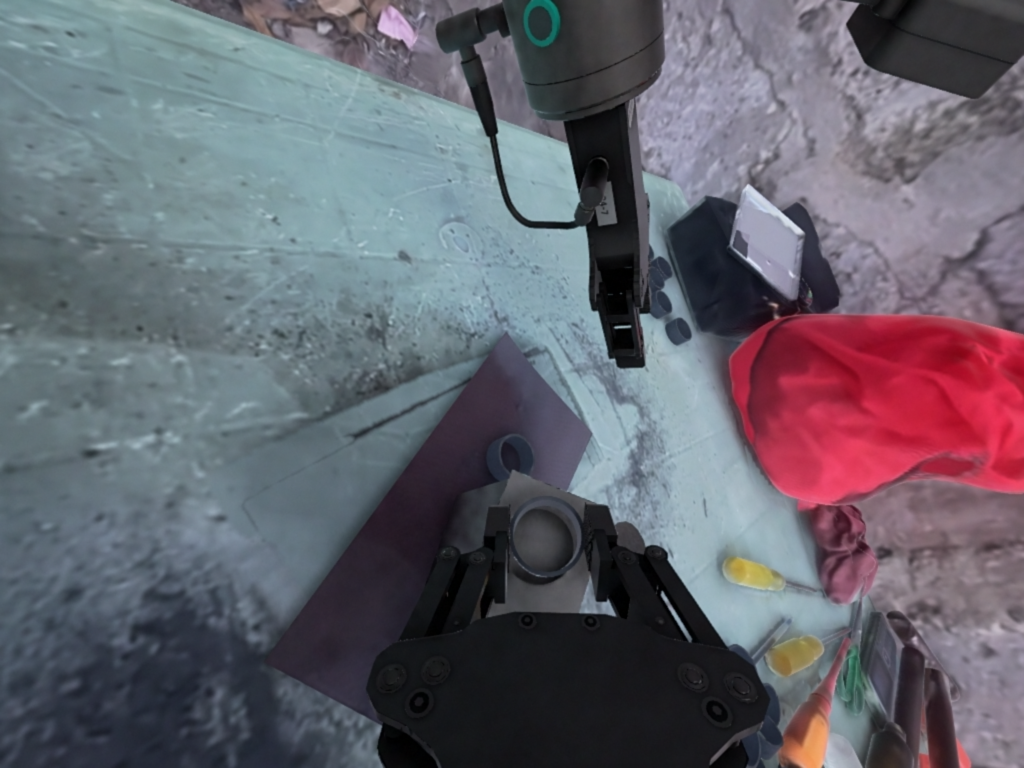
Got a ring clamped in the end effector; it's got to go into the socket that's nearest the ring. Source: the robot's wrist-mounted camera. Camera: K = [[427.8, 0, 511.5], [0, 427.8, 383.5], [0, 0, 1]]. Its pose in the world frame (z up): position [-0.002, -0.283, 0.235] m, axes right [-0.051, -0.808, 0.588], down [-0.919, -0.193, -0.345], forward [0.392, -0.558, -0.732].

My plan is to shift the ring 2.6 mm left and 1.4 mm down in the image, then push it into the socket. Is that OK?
Yes. It's already straight, so go ahead.

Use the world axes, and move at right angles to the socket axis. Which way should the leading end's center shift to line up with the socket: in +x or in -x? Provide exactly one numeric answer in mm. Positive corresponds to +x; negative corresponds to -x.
-1.3

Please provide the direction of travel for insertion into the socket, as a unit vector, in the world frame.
[-0.04, -0.60, -0.80]

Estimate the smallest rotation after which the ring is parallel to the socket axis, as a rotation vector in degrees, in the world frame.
[0, 0, 0]
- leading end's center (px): (545, 538)
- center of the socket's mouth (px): (538, 544)
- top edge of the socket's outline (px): (537, 505)
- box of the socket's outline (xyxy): [501, 505, 575, 585]
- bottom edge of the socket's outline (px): (539, 585)
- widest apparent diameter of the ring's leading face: 75 px
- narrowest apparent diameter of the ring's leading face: 70 px
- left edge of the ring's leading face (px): (509, 538)
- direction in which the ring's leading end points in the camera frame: [0.03, 0.42, 0.91]

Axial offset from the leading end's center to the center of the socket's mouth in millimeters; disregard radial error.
Unclear from nearly end-on: about 0 to 18 mm. A look from the side would settle it.
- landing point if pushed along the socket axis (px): (544, 540)
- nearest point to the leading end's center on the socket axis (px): (539, 541)
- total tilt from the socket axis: 0°
